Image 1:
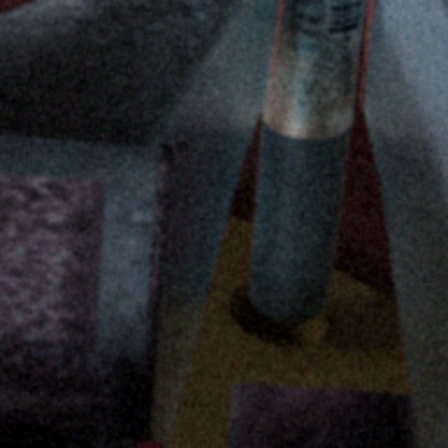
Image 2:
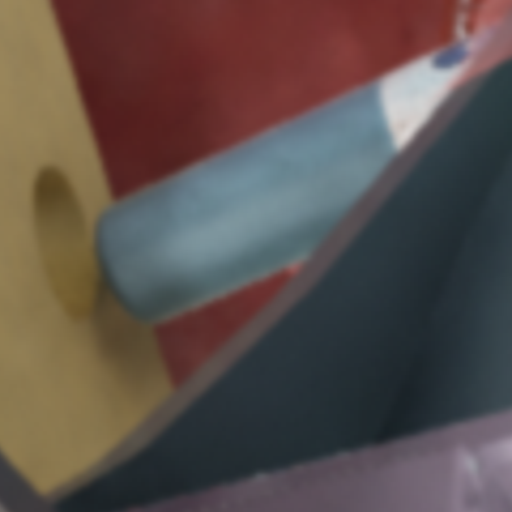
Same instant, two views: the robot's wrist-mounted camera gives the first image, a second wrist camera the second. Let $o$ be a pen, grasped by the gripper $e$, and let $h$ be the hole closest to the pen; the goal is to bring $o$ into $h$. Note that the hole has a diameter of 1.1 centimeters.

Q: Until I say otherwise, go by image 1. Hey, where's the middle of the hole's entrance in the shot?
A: (277, 313)
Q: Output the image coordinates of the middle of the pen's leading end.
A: (288, 302)
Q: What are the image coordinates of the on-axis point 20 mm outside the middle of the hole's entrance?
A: (327, 162)
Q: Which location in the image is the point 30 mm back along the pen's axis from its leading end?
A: (313, 49)
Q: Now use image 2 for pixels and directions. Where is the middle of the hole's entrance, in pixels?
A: (65, 243)
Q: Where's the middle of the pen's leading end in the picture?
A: (123, 268)
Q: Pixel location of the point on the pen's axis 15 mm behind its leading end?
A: (317, 181)
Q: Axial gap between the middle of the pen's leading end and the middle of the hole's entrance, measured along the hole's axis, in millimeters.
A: 4.5 mm
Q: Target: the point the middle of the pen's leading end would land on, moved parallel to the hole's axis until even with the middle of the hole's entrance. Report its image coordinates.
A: (60, 285)
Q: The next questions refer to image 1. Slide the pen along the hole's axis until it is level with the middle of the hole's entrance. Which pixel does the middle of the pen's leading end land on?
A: (277, 336)
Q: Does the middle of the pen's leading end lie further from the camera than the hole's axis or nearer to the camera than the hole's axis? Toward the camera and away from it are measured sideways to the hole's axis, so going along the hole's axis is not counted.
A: Nearer
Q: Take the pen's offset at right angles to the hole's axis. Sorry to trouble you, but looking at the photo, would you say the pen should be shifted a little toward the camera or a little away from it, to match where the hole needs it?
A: away
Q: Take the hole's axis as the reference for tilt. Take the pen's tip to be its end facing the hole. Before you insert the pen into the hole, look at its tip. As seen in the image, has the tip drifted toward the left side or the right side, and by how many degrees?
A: The right side, 11 degrees
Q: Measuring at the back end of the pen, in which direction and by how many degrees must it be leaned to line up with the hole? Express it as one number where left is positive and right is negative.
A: -11°
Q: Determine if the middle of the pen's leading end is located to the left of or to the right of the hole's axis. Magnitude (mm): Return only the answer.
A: Right, 0.8 mm
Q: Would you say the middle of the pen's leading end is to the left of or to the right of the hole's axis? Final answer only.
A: Right
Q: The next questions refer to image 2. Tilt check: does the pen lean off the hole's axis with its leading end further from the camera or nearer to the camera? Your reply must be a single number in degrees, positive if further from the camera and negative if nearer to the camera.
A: 5
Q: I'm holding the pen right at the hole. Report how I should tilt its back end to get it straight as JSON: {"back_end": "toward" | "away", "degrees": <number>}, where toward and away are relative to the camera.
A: {"back_end": "away", "degrees": 5}
